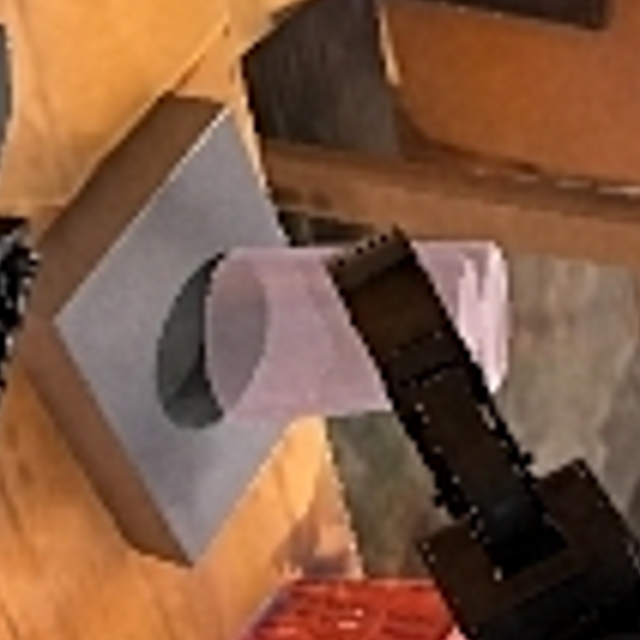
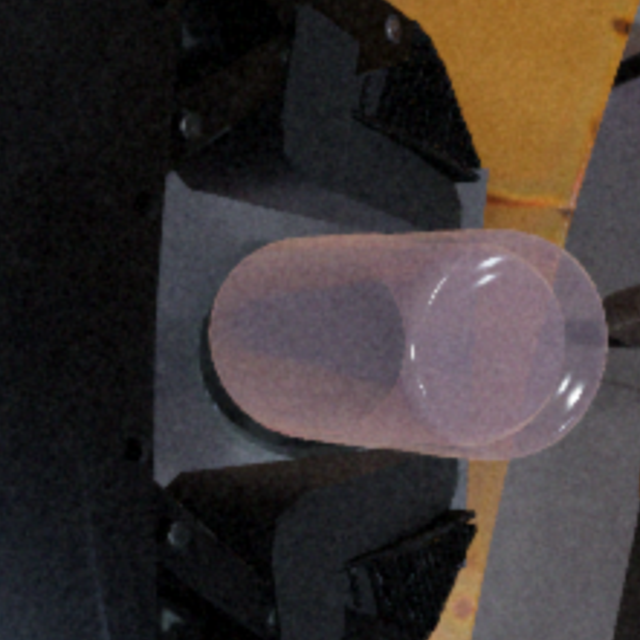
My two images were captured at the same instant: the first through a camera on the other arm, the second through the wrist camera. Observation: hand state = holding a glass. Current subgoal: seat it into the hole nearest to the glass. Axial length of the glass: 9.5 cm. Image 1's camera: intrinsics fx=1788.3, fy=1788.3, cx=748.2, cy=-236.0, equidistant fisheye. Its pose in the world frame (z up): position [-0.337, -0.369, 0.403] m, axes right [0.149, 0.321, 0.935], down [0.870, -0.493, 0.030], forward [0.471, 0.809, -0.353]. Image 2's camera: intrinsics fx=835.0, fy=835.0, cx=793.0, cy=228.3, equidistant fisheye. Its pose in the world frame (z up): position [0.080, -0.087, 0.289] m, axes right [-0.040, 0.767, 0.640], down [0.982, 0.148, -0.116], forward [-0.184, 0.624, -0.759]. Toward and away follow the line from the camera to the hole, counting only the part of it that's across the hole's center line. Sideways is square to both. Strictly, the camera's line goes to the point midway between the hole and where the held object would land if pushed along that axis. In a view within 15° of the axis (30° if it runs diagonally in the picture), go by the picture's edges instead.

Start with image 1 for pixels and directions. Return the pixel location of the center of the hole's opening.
[215, 341]
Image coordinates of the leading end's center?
[237, 336]
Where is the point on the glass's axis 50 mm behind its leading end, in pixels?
[374, 327]
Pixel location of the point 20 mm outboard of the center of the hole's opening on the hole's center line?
[261, 352]
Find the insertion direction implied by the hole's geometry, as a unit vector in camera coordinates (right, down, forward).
[-0.94, -0.03, 0.35]
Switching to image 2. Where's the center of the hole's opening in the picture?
[308, 359]
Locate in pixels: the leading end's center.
[314, 337]
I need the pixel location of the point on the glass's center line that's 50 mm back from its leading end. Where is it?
[405, 344]
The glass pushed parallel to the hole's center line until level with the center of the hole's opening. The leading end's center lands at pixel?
[309, 337]
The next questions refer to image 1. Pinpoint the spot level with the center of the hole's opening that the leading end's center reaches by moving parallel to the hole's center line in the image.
[208, 329]
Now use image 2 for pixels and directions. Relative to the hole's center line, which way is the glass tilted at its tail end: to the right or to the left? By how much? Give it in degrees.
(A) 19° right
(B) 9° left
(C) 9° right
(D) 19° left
A
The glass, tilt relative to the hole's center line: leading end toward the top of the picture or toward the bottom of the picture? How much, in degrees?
Up, 1°
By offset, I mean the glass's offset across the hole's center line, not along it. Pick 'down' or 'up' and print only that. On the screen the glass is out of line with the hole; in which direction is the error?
up
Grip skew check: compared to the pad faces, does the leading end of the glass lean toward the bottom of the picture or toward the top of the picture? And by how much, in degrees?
Up, 1°
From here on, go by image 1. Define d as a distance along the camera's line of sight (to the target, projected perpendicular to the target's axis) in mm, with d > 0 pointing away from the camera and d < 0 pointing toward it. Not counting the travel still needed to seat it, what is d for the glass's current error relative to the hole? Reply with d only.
-5.3
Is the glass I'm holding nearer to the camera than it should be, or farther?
It's nearer than it should be.
